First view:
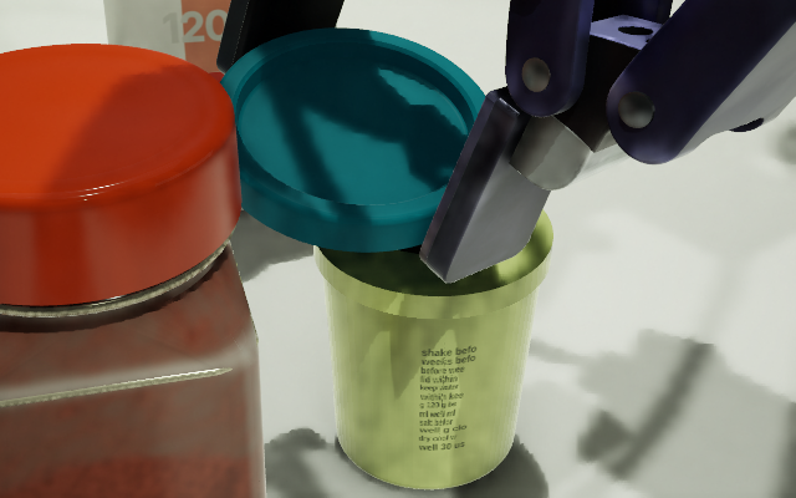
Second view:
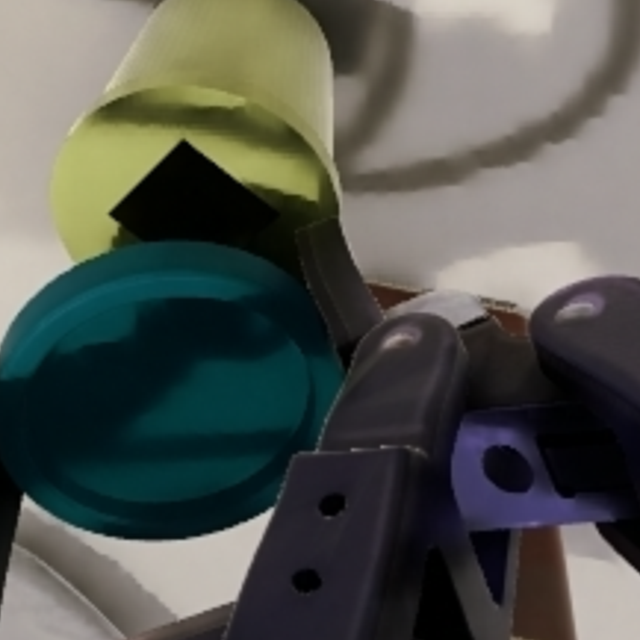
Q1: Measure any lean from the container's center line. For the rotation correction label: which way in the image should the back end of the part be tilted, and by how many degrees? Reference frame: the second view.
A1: Left, 15°
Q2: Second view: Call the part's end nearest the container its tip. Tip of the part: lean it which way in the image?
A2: Right
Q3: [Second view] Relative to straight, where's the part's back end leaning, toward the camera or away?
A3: It's leaning toward the camera.
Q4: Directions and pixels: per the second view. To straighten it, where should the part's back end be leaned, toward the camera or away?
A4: It should be leaned away from the camera.
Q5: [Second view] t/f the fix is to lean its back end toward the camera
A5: false
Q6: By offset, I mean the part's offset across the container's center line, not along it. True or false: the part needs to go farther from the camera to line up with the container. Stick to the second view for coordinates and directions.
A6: False
